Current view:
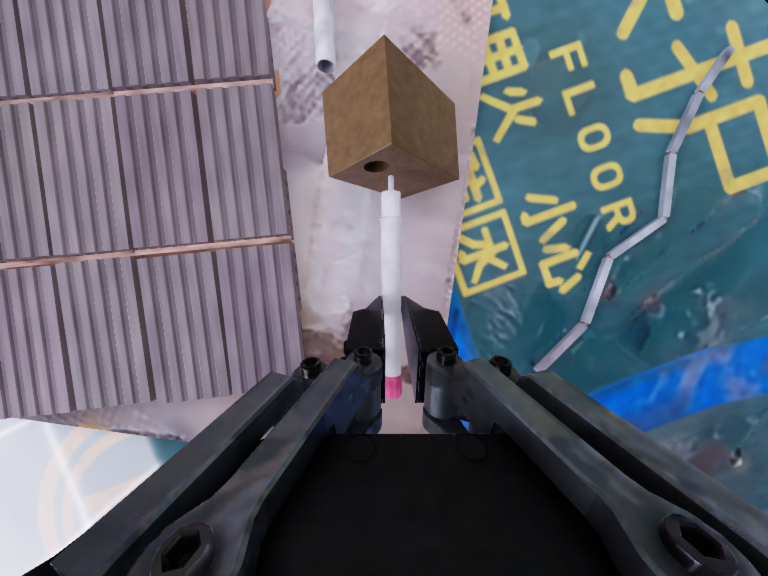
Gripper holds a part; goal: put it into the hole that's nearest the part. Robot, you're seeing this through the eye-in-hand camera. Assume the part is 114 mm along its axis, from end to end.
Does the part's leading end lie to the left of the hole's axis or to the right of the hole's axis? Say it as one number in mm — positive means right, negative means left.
+6.8
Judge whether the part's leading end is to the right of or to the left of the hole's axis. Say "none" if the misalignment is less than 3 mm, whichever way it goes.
right
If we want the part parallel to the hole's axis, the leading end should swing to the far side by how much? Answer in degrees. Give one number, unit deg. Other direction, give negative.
+5
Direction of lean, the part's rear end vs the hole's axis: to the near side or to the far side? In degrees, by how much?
far side, 5 degrees
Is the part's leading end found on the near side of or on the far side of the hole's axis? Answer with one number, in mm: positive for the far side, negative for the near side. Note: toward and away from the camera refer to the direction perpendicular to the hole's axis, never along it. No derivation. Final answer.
+1.8
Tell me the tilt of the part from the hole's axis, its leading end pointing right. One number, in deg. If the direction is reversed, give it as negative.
+4
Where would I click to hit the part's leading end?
(390, 174)
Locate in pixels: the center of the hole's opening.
(376, 166)
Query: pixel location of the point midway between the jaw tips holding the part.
(391, 300)
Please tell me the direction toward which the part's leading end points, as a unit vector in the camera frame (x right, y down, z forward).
[-0.01, -0.99, -0.12]
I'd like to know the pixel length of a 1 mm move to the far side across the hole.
0.9
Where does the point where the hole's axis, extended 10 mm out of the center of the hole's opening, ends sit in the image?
(377, 187)
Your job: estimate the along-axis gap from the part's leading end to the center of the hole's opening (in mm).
3.7 mm
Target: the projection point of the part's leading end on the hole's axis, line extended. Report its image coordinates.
(376, 174)
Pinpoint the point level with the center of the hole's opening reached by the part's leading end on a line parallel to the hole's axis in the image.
(390, 167)
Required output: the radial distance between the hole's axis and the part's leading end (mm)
7.0 mm
